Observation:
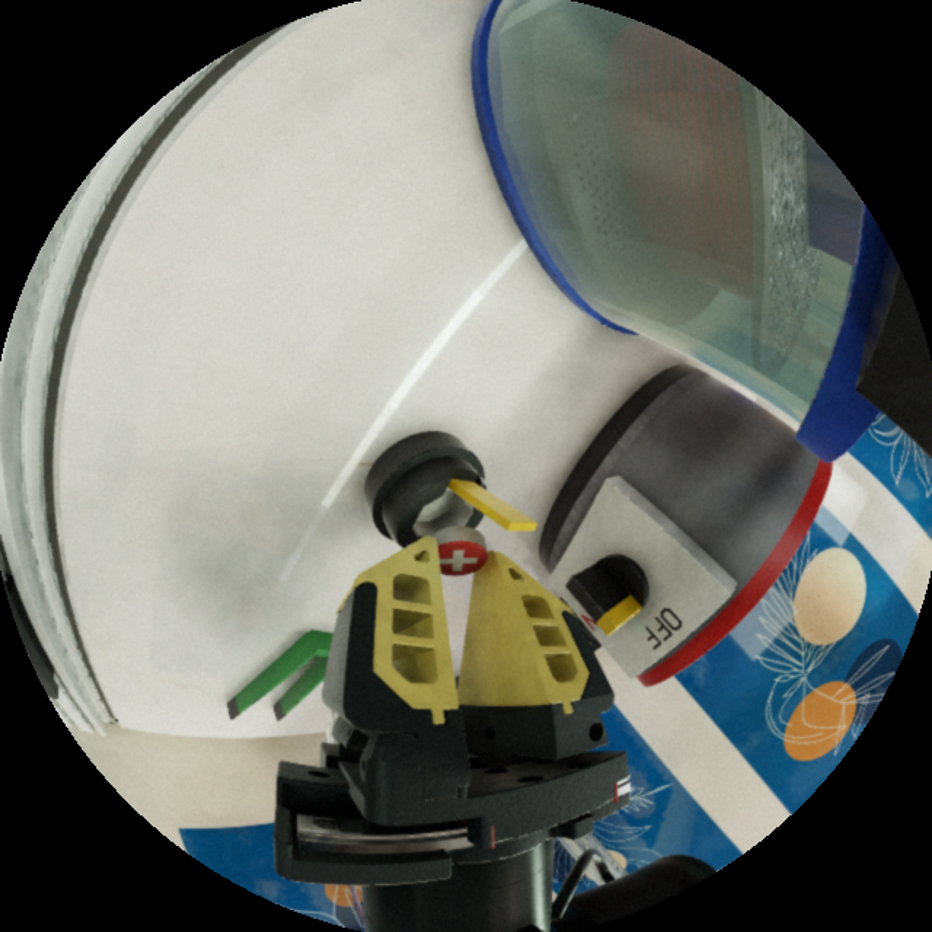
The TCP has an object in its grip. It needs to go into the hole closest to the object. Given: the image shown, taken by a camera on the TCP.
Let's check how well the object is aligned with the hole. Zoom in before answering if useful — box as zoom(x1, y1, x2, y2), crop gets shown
zoom(380, 450, 530, 600)
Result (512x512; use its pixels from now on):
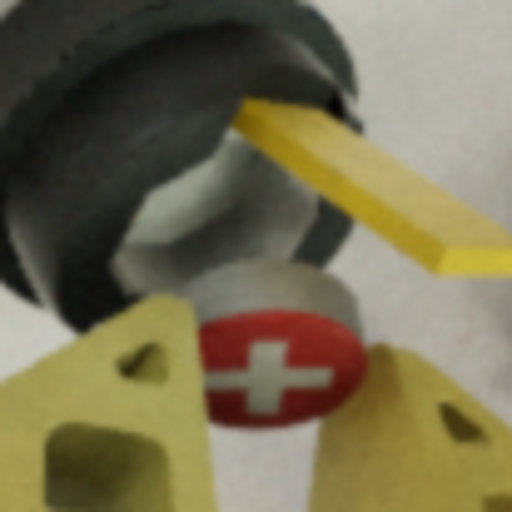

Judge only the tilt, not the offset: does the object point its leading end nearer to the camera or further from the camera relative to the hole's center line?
further

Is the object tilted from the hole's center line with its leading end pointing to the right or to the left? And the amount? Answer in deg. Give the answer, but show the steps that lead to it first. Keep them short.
Leading end at (260, 320)
10 mm back along its center line: (267, 394)
If it were straight, that would be at (305, 385)
The difference has a component of 36.5 px to the left
At about 9.42 px/mm, that's 36.5 / 9.42 = 3.9 mm
Its tail end leans asin(3.9 / 10) = 23° that way, so its leading end points to the right
Answer: right, 23°

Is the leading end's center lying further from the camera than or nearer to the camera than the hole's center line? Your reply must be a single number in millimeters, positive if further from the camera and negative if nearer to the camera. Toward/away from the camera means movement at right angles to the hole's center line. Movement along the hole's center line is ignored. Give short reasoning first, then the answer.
Leading end at (260, 320), hole at (214, 249)
Gap along the axis ≈ 11.4 mm
Pushed straight in, it lands at (215, 251)
Its miss has a component of 2.1 px further from the camera
Scale that way ≈ 5.05 px/mm
Offset = 2.1 / 5.05 = 0.4 mm
Answer: 0.4
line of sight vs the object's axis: 54°
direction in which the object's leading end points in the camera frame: [-0.09, -0.64, 0.76]
